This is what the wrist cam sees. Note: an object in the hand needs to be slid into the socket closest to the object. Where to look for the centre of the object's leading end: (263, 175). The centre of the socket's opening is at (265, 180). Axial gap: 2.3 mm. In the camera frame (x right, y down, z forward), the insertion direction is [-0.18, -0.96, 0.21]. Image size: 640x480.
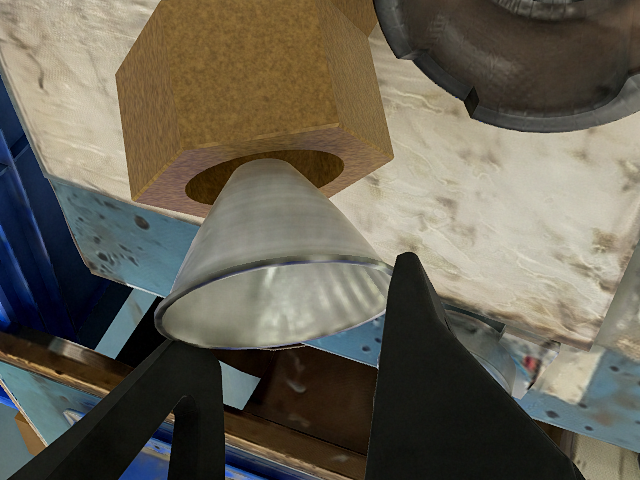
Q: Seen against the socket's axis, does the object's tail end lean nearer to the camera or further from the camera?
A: nearer
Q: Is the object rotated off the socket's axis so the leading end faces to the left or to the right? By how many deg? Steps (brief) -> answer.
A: Leading end at (263, 175)
30 mm back along its center line: (282, 306)
If it were straight, that would be at (287, 312)
The difference has a component of 3.9 px to the left
At about 4.98 px/mm, that's 3.9 / 4.98 = 0.8 mm
Its tail end leans asin(0.8 / 30) = 2° that way, so its leading end points to the right
Answer: 2° right
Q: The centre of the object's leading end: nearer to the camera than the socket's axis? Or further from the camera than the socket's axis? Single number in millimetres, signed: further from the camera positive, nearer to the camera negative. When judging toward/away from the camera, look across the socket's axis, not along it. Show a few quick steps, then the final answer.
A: Leading end at (263, 175), socket at (265, 180)
Gap along the axis ≈ 2.3 mm
Pushed straight in, it lands at (261, 165)
Its miss has a component of 15.6 px nearer to the camera
Scale that way ≈ 1.44 px/mm
Offset = 15.6 / 1.44 = 10.8 mm
Answer: -10.8
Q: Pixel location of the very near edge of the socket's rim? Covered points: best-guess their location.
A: (260, 152)
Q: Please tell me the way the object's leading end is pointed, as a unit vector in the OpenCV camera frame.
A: [-0.16, -0.90, 0.41]
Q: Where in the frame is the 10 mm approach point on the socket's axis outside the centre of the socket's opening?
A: (273, 221)
